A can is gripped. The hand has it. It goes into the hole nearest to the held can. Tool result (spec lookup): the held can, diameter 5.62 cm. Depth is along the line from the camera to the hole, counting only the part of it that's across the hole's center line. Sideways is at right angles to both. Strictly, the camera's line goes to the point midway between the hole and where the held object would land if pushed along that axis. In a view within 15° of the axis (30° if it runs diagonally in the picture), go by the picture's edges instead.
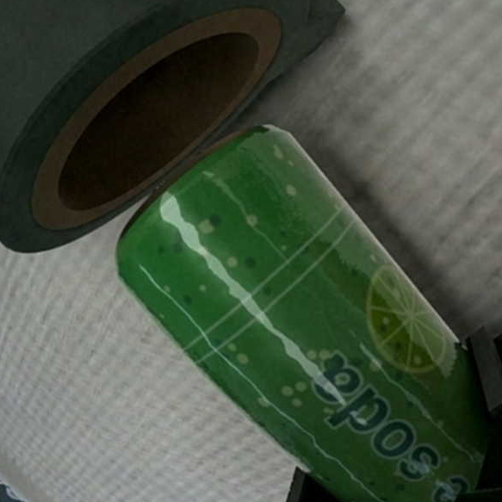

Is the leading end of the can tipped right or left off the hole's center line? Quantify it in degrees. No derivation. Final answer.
1° right
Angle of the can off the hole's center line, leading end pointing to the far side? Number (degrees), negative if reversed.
-1
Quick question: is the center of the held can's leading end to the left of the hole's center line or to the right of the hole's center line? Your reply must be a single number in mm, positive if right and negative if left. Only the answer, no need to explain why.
-4.4
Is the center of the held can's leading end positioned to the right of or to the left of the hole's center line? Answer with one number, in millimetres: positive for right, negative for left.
-4.4
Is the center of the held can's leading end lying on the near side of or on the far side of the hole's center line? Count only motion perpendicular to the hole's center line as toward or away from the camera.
Far side
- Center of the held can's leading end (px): [188, 187]
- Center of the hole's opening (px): [162, 126]
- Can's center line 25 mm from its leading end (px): [251, 263]
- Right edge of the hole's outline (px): [258, 52]
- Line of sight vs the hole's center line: 70°
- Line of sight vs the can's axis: 80°
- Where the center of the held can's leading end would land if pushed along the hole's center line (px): [154, 144]
